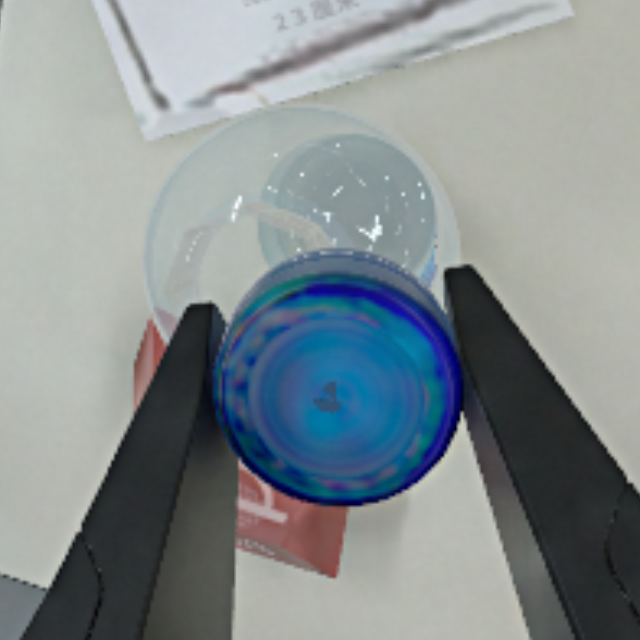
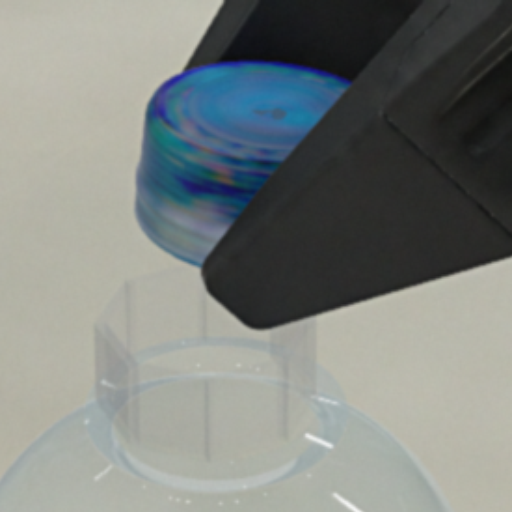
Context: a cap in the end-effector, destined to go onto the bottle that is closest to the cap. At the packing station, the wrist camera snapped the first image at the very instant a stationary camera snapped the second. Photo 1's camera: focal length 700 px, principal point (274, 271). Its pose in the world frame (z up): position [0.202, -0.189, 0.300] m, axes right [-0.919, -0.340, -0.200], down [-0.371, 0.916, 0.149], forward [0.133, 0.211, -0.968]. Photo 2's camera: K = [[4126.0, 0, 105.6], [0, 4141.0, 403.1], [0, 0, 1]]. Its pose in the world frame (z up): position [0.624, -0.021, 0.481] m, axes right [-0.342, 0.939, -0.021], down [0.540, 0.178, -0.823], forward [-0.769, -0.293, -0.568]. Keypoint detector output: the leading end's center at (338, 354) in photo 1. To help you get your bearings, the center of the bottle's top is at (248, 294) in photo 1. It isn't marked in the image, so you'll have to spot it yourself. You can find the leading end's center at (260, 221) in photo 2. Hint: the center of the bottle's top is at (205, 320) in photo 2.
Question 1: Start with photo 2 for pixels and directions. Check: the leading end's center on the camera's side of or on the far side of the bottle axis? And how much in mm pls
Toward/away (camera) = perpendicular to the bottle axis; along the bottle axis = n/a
15 mm to the far side
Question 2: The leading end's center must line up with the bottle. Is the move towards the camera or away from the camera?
towards
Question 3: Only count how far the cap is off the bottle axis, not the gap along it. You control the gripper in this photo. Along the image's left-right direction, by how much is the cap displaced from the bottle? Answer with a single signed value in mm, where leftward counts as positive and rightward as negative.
-7 mm
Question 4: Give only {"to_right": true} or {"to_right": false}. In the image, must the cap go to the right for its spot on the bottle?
{"to_right": false}
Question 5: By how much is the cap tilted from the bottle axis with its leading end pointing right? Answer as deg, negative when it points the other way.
-5
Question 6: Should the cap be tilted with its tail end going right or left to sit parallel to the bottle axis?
left
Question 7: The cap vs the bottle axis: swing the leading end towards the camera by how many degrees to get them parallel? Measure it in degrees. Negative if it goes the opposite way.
-5
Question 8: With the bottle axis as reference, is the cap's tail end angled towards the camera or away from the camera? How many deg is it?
5° away
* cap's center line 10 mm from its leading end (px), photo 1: (336, 382)
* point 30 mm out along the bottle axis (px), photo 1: (185, 342)
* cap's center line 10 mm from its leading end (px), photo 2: (268, 151)
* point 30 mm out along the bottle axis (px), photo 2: (203, 111)
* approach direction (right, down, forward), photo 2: [0.02, 0.82, 0.57]
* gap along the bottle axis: 5 mm
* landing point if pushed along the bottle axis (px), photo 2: (260, 255)
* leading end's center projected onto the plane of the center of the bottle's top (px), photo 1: (342, 346)
